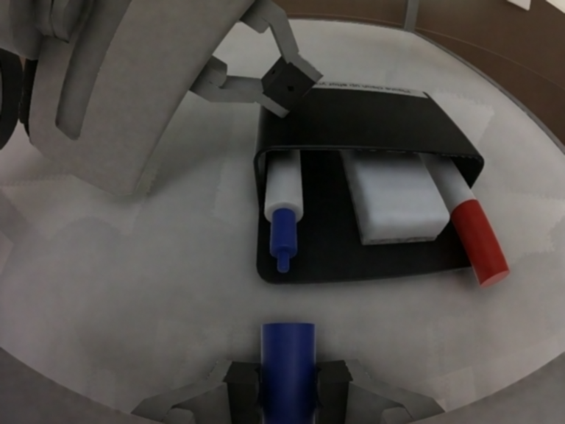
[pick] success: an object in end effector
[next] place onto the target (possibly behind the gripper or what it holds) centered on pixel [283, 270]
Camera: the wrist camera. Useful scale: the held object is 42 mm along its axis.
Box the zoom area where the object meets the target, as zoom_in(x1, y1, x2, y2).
zoom_in(180, 230, 350, 400)
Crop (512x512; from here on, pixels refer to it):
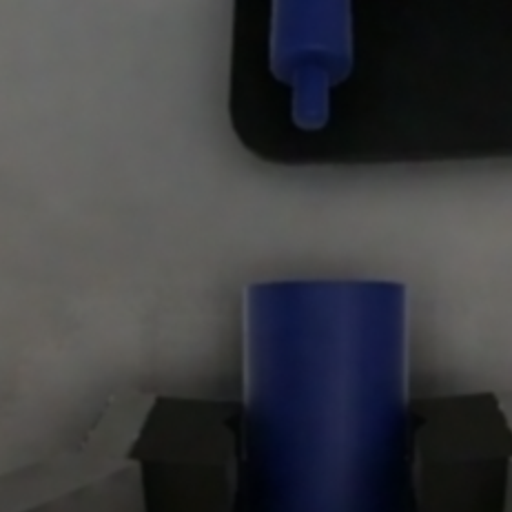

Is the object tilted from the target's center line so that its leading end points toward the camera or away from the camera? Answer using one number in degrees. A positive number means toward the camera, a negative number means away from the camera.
8

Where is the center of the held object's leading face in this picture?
(325, 289)

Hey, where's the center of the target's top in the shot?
(310, 124)

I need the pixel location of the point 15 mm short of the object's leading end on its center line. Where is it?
(326, 414)

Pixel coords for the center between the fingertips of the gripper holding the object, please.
(325, 445)

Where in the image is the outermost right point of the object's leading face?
(407, 287)

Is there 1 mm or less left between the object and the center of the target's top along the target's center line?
no

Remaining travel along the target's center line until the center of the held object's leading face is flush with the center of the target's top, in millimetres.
21.8 mm

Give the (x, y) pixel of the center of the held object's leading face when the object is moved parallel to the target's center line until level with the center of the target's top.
(323, 124)
